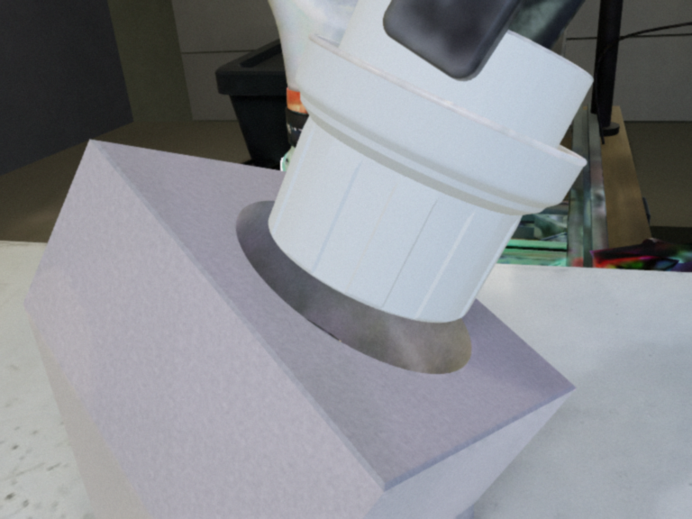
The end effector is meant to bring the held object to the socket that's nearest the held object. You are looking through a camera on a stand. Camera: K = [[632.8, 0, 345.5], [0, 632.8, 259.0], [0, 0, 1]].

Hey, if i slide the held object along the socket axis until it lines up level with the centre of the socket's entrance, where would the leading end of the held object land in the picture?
(358, 277)
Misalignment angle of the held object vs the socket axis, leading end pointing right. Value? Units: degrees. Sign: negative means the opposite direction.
7
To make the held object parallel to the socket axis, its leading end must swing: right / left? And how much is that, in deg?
7° left
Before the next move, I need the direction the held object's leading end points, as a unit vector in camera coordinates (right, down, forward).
[-0.40, 0.86, 0.32]
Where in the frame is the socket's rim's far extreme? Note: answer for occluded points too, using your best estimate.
(381, 242)
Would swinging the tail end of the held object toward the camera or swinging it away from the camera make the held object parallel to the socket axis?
Toward
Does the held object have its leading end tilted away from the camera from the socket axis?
No
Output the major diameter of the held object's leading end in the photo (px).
217
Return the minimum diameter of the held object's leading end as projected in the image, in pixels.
69
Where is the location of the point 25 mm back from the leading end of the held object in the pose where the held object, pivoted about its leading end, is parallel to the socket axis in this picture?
(417, 187)
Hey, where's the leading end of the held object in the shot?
(367, 264)
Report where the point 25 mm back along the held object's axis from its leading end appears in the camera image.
(407, 180)
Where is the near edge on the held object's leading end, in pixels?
(345, 297)
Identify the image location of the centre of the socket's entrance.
(358, 278)
